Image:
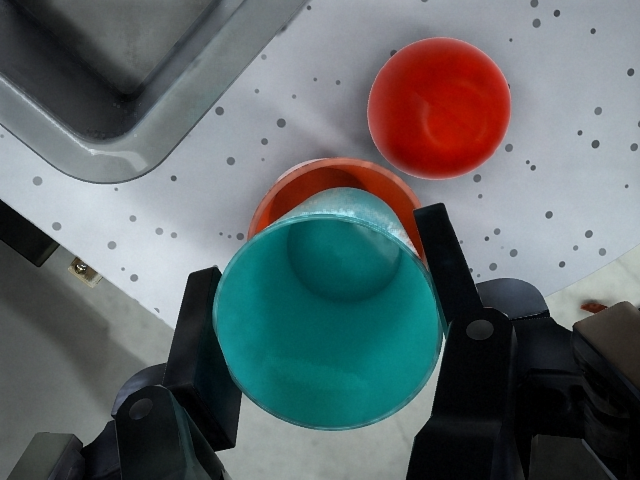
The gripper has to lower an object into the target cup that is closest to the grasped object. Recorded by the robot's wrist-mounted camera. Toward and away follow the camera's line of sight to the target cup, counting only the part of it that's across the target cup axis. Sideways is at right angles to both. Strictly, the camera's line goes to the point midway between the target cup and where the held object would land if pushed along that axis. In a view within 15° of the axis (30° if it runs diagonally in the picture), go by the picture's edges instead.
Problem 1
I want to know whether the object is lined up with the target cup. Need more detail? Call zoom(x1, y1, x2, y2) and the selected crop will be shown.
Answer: zoom(160, 60, 550, 450)
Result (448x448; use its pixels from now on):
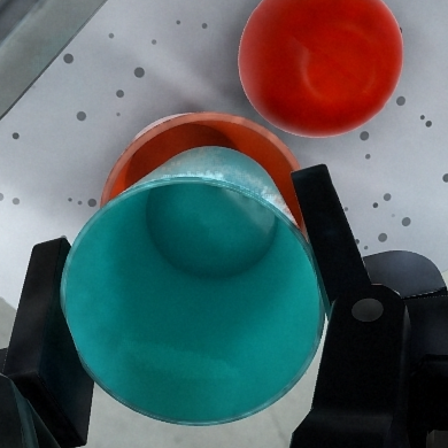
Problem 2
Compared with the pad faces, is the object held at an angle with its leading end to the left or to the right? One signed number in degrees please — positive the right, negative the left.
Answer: -0.9
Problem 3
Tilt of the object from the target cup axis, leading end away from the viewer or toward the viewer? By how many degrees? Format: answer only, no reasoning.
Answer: Away, 8.0°
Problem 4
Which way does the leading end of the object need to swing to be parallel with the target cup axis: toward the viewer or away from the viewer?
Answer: Toward
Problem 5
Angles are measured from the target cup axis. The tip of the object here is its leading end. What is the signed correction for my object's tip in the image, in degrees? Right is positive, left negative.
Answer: -10.6°
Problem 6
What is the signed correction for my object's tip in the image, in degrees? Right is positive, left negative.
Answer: -10.6°
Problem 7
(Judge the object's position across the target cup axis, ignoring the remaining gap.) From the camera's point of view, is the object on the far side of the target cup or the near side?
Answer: The near side
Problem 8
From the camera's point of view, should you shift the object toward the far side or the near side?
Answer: The far side
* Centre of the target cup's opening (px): (206, 219)
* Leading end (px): (212, 214)
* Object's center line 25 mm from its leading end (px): (206, 241)
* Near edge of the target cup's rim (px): (157, 134)
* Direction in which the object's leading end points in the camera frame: [0.09, -0.25, 0.96]
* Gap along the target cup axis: 4 mm
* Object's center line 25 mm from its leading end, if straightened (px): (230, 244)
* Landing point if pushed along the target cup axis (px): (209, 209)
